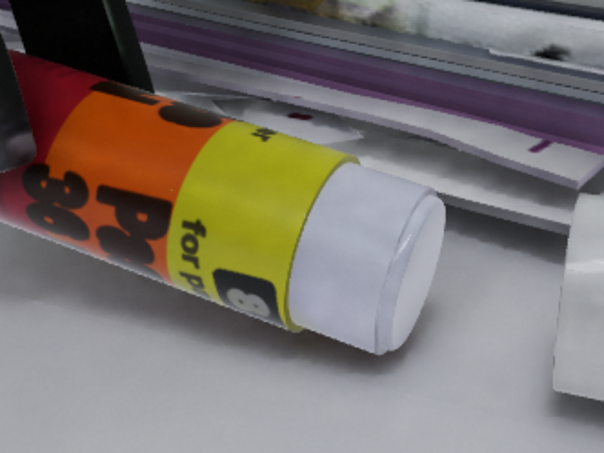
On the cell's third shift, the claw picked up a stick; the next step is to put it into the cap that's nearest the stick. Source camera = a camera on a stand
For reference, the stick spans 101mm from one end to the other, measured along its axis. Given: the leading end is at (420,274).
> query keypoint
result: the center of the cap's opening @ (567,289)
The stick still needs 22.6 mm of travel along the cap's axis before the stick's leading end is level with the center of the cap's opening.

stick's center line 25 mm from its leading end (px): (277,225)
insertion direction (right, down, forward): [0.96, 0.11, -0.27]
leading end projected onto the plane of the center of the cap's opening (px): (566,300)
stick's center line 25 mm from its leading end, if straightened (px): (272,248)

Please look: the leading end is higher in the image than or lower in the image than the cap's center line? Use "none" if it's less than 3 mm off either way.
none

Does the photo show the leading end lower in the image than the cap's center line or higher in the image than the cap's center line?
lower

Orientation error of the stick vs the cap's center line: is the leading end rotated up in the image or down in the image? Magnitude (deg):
8° down
